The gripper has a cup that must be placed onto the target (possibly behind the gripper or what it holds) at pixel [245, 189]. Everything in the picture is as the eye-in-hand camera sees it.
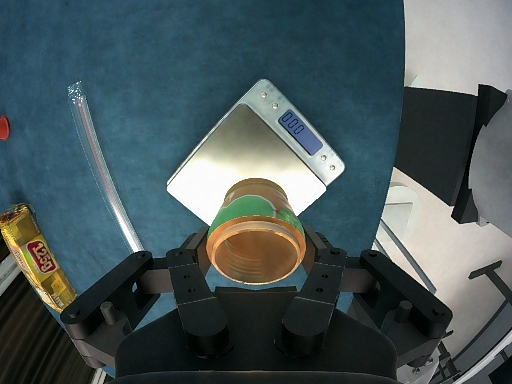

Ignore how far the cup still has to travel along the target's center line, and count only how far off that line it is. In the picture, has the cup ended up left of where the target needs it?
No
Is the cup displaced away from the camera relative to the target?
Yes
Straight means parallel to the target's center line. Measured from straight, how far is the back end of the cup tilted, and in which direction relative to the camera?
10°, away from the camera
